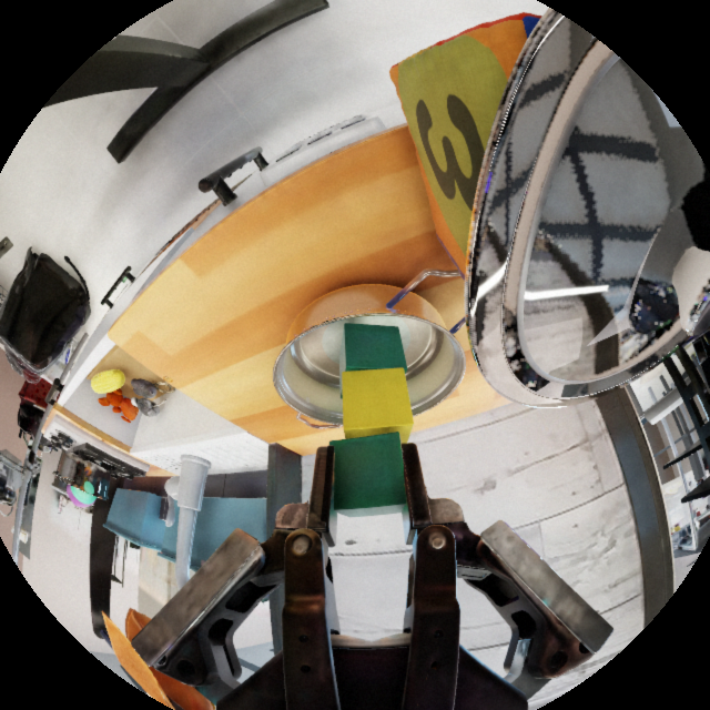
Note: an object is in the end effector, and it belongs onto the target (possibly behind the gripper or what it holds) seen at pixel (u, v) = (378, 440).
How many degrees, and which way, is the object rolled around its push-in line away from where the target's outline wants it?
11° counterclockwise.

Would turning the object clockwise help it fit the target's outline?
Yes.

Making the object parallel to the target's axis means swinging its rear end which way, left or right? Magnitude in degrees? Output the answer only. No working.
0 degrees

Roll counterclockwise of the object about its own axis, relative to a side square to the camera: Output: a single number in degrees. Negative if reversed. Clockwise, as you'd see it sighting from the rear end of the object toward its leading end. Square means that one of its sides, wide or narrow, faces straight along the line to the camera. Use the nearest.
10

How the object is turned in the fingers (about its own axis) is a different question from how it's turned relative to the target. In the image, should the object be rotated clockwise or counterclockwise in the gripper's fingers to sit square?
clockwise

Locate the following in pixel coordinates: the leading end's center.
(369,447)

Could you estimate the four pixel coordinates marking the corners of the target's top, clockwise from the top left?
(342,429), (414,424), (406,448), (347,452)

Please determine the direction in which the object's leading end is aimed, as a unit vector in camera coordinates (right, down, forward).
[-0.04, -0.76, 0.64]

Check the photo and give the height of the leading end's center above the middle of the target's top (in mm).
3.1

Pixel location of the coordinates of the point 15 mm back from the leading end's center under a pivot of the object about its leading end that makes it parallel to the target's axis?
(372,480)

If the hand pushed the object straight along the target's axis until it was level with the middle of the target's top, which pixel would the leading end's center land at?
(369,441)
